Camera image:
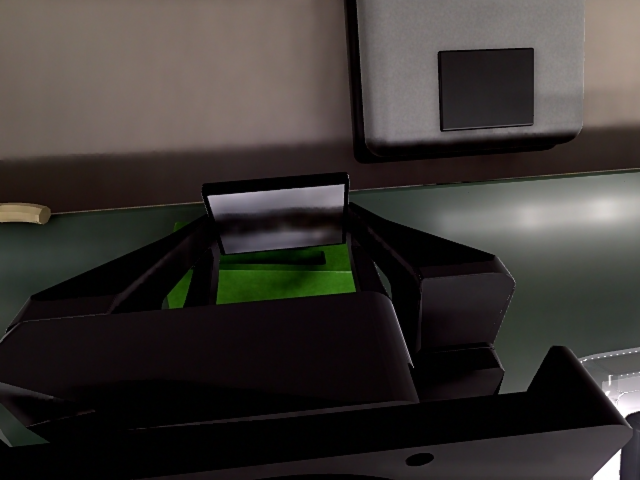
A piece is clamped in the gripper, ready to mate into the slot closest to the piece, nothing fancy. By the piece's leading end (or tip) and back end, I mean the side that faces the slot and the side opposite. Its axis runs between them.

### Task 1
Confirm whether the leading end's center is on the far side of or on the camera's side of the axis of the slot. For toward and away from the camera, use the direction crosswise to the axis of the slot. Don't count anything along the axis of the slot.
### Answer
far side
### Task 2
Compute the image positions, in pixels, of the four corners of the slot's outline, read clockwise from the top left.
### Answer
[194, 248], [324, 250], [326, 265], [191, 263]
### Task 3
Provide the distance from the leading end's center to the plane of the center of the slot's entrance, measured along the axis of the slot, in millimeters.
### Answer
5.0
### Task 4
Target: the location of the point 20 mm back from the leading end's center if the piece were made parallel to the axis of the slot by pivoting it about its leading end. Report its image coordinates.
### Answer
[287, 206]
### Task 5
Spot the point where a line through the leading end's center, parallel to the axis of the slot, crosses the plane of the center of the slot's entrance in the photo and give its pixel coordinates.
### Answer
[283, 254]
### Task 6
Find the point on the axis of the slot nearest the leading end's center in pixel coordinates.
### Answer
[261, 247]
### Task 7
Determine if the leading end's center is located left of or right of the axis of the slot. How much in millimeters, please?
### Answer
9.2 mm right
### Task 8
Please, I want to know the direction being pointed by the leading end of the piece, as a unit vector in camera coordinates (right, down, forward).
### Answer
[0.02, 0.67, 0.74]
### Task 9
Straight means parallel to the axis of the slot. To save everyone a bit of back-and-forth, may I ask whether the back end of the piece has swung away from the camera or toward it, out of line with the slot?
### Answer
Toward
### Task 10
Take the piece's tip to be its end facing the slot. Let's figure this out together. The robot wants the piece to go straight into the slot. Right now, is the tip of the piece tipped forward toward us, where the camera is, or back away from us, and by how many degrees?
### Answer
Back away from us, 7 degrees.
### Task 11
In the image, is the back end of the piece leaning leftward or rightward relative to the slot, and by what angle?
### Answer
Leftward, 9°
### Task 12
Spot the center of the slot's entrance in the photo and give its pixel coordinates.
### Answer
[260, 256]
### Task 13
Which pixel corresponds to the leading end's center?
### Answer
[284, 245]
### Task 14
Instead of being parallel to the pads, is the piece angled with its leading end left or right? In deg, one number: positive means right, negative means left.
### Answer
0
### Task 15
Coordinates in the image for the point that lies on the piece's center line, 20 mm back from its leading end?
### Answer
[279, 210]
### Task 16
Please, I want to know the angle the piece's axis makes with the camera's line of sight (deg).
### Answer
42
